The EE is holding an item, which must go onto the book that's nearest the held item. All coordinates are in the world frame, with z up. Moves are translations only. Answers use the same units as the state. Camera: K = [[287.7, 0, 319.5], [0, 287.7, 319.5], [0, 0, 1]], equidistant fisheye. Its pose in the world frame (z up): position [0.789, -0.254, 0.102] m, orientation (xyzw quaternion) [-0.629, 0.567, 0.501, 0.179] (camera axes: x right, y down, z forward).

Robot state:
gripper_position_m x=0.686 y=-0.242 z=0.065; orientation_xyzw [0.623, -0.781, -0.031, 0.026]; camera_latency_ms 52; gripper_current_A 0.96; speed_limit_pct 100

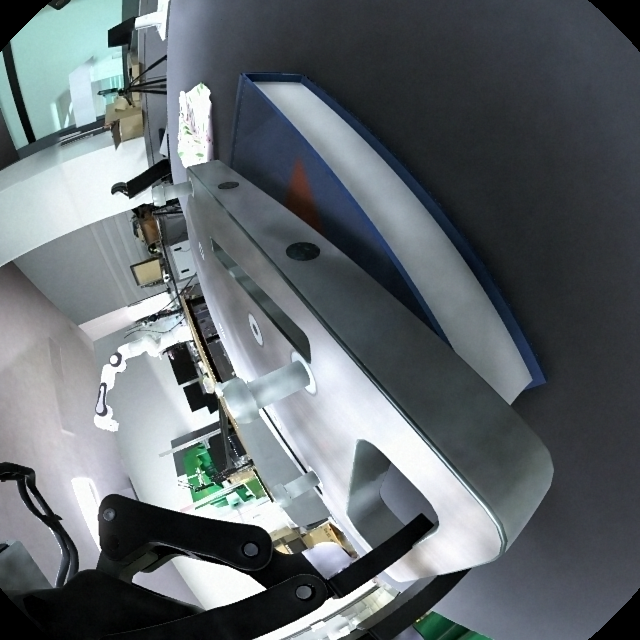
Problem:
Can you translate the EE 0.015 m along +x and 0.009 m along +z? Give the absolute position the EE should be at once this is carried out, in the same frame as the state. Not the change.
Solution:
x=0.701 y=-0.242 z=0.074
